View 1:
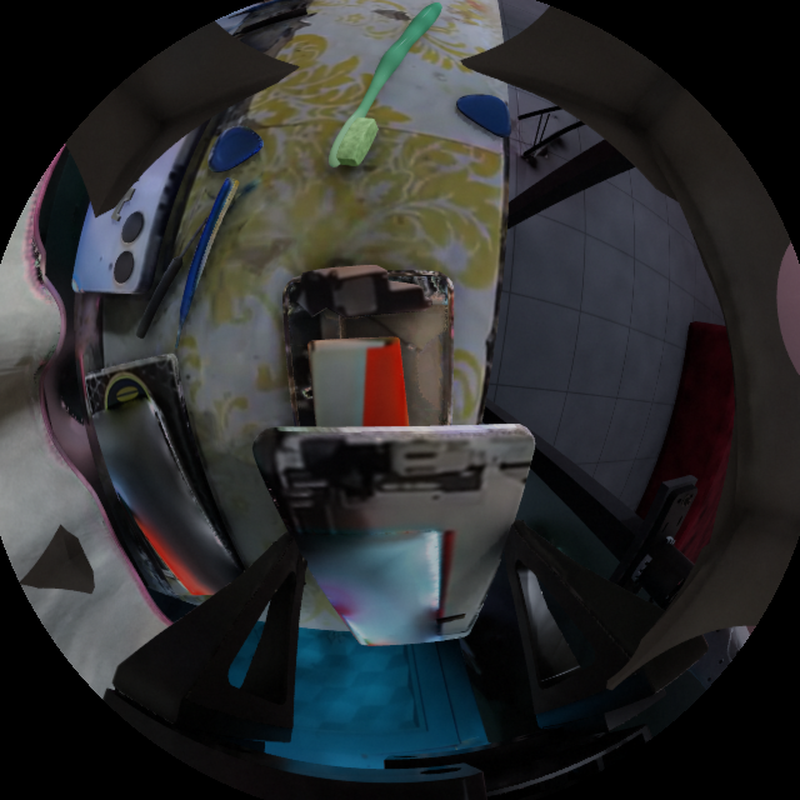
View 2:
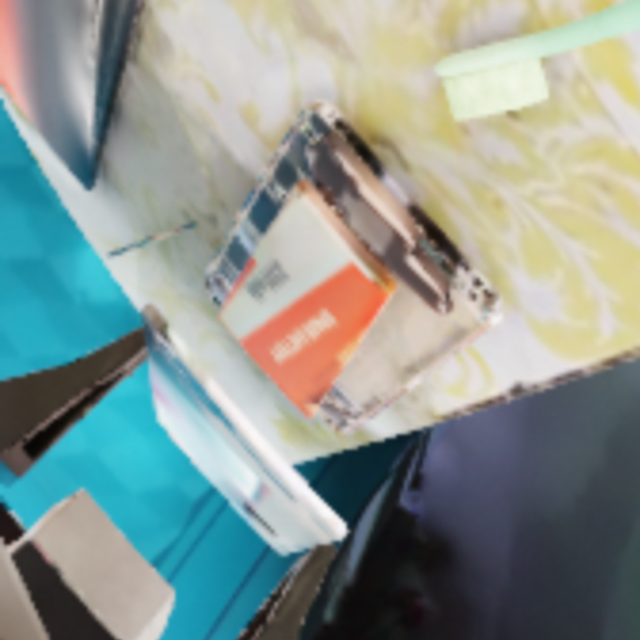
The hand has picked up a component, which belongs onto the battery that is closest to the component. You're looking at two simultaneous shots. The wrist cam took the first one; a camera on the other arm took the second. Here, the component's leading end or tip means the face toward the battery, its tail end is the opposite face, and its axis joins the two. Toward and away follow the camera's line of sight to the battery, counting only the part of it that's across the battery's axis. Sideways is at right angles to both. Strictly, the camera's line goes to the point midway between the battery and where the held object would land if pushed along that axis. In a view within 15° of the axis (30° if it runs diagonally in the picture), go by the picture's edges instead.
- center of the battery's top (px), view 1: (371, 472)
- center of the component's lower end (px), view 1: (403, 584)
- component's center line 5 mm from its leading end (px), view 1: (404, 593)
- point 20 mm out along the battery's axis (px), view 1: (372, 495)
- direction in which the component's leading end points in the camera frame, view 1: [-0.05, -0.42, 0.91]
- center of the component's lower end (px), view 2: (227, 450)
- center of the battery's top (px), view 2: (298, 318)
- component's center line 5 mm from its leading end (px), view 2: (218, 460)
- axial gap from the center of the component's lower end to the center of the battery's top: 42.8 mm
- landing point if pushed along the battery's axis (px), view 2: (295, 368)
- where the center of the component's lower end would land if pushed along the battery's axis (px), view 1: (394, 523)

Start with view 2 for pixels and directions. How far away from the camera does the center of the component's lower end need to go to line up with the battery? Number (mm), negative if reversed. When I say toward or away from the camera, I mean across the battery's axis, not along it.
-33.9

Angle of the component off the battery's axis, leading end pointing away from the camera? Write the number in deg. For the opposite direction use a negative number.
-9

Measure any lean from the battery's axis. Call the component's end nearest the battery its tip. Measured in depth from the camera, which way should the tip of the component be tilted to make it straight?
Away from the camera
